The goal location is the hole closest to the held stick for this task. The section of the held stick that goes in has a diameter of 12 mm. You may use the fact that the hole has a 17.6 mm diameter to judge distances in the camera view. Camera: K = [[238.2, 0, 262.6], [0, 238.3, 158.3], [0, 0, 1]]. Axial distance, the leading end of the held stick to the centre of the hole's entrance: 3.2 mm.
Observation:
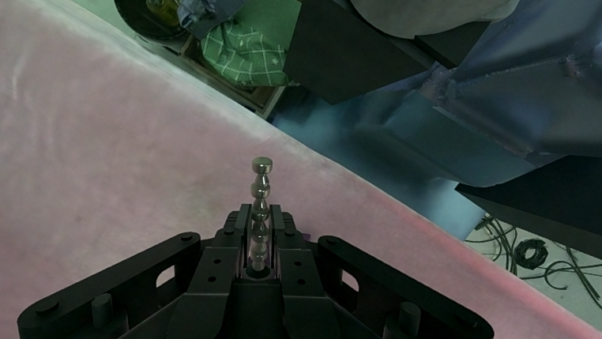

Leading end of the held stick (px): [258, 266]
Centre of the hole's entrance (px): [258, 271]
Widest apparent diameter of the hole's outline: 25 px
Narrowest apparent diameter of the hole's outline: 15 px
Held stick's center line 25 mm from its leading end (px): [258, 239]
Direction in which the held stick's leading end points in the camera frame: [-0.02, 0.92, 0.40]
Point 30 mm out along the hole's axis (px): [258, 230]
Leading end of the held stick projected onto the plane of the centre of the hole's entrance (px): [258, 271]
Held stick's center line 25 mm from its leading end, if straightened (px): [259, 232]
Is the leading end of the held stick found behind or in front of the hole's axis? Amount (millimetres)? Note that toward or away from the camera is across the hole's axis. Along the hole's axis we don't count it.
0.2 mm in front
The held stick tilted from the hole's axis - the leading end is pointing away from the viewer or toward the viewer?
Away
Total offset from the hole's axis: 0.3 mm
